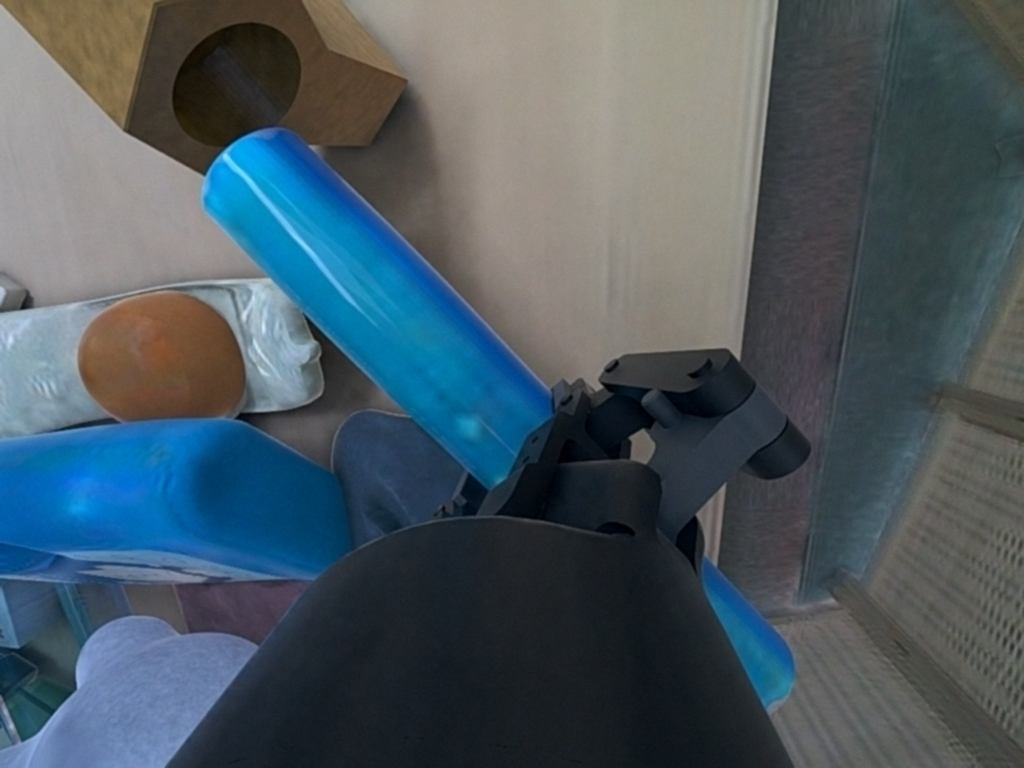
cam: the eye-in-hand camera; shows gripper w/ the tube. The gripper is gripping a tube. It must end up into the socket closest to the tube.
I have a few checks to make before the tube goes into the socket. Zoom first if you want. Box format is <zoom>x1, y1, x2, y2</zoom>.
<zoom>0, 0, 630, 630</zoom>
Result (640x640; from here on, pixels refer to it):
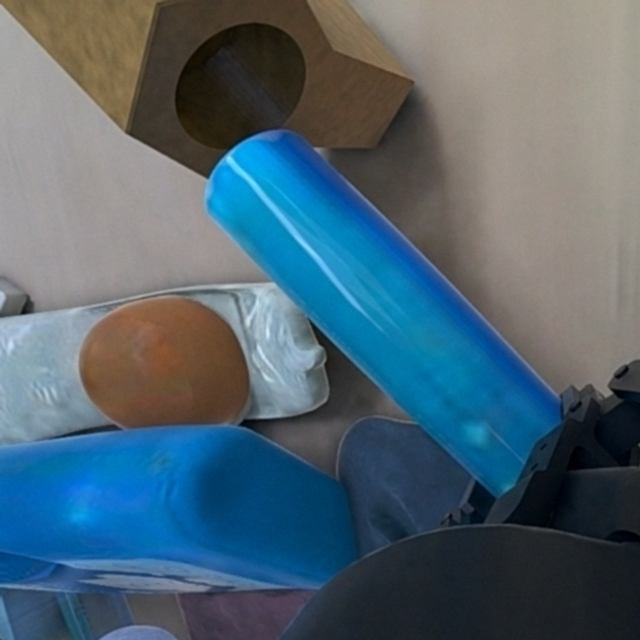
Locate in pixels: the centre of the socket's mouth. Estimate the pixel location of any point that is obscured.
[246, 92]
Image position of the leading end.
[259, 179]
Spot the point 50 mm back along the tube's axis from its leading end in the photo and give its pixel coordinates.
[362, 282]
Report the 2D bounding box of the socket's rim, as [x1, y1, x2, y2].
[174, 22, 305, 149]
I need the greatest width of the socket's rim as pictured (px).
142 px
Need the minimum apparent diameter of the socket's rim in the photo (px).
114 px
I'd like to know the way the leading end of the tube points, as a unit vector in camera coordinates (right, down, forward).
[-0.69, -0.71, -0.14]
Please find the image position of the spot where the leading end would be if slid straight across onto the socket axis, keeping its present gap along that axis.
[293, 144]
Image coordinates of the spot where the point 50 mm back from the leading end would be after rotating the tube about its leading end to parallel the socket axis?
[358, 285]
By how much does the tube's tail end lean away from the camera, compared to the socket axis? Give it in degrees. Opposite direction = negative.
0
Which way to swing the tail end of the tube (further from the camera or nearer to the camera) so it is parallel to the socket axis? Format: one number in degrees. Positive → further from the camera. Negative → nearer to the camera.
0
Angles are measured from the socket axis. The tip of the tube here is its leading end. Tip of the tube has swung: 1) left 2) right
1
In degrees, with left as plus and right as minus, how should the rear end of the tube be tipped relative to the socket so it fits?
+2°
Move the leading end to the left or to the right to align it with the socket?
Right
